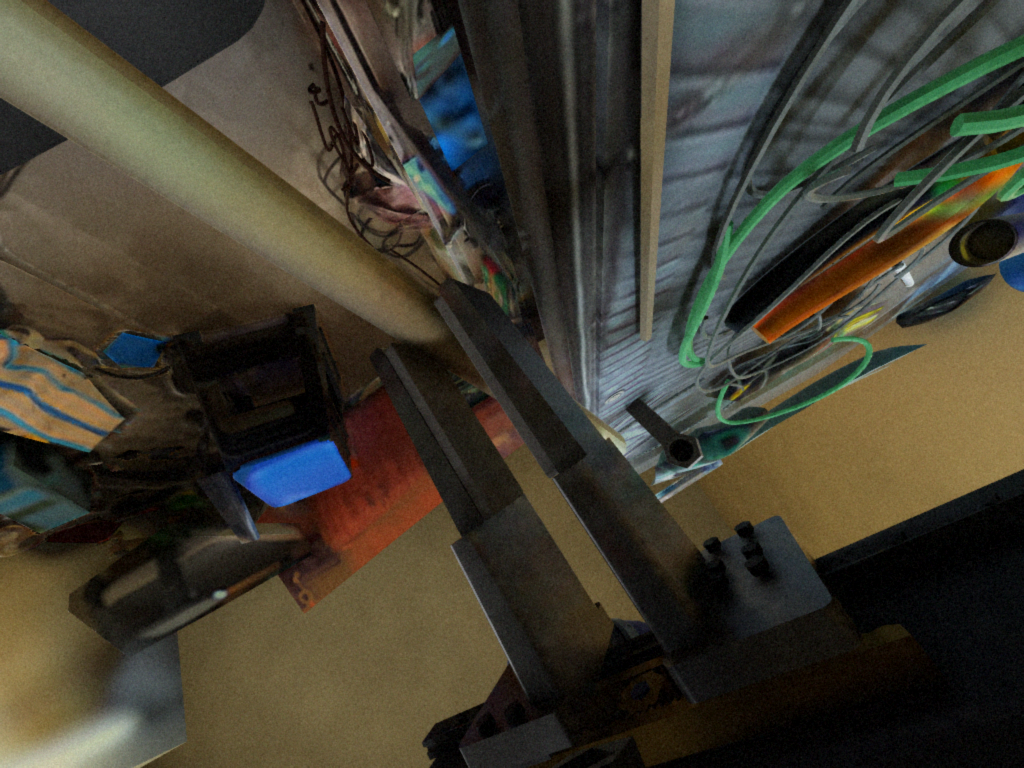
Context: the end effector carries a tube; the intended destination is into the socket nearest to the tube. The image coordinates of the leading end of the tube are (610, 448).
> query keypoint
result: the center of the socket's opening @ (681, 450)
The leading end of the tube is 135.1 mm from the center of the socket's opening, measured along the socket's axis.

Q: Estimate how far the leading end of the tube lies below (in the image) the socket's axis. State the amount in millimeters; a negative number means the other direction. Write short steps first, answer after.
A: Leading end at (610, 448), socket at (681, 450)
Gap along the axis ≈ 135.1 mm
Pushed straight in, it lands at (661, 455)
Its miss has a component of 5.3 px toward the bottom of the picture
Scale that way ≈ 1.43 px/mm
Offset = 5.3 / 1.43 = 3.7 mm
Final answer: 3.7
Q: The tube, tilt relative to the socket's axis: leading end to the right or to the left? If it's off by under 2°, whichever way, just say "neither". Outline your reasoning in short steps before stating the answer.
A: Leading end at (610, 448)
50 mm back along its center line: (543, 402)
If it were straight, that would be at (569, 443)
The difference has a component of 28.7 px to the left
At about 2.79 px/mm, that's 28.7 / 2.79 = 10.3 mm
Its tail end leans asin(10.3 / 50) = 12° that way, so its leading end points to the right
Final answer: Right
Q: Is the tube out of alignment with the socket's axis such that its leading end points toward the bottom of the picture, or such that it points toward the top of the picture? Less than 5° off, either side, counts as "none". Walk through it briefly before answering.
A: Leading end at (610, 448)
50 mm back along its center line: (543, 402)
If it were straight, that would be at (569, 443)
The difference has a component of 42.7 px toward the top of the picture
At about 2.99 px/mm, that's 42.7 / 2.99 = 14.3 mm
Its tail end leans asin(14.3 / 50) = 17° that way, so its leading end points toward the bottom of the picture
Final answer: Down
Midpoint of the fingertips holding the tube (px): (432, 326)
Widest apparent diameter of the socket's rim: 25 px
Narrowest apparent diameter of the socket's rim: 22 px
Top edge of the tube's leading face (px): (612, 432)
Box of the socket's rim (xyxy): [669, 439, 693, 461]
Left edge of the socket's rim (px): (669, 450)
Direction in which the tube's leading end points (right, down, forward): [0.63, 0.43, 0.65]
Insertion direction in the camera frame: [0.48, 0.18, 0.86]
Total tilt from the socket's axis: 21°
